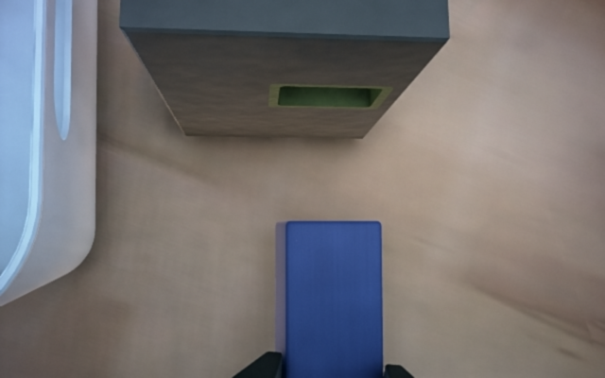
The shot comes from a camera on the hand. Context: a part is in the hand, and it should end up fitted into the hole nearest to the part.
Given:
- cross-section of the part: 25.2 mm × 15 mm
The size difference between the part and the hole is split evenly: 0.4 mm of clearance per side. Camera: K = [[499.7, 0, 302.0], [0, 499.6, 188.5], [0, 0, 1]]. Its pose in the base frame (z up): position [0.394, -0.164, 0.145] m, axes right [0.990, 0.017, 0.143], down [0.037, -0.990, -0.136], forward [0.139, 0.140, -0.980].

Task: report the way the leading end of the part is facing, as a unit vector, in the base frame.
[-0.03, 1.00, 0.07]
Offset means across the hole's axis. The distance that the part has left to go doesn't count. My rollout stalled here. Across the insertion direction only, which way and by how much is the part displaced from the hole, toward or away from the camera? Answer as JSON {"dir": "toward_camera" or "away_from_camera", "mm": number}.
{"dir": "away_from_camera", "mm": 4}
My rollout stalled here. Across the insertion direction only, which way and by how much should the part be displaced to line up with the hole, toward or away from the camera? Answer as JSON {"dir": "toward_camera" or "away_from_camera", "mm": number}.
{"dir": "toward_camera", "mm": 4}
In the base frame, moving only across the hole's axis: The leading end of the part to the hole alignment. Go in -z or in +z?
+z
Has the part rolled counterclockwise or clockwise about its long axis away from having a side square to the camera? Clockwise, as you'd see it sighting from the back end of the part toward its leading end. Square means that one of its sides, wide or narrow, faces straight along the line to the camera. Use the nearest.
Clockwise
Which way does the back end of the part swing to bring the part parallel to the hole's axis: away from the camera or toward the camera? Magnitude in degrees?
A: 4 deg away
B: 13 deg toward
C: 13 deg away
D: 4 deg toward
D
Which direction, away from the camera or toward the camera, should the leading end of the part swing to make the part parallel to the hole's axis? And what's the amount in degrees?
4 deg away
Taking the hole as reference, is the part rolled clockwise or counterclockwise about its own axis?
Clockwise
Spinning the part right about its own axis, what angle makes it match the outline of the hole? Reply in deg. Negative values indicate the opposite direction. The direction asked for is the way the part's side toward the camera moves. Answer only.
-10
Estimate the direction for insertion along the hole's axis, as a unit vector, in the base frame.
[-0.02, 1.00, 0.00]
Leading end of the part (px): (327, 220)
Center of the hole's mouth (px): (327, 97)
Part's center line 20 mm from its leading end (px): (327, 297)
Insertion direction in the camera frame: [-0.01, -0.99, 0.14]
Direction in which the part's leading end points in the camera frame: [0.00, -1.00, 0.07]
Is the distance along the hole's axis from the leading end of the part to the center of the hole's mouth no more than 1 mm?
No
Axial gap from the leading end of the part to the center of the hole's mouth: 0.032 m
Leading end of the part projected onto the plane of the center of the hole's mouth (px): (325, 101)
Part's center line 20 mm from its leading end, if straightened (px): (328, 298)
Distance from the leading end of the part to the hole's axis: 0.004 m
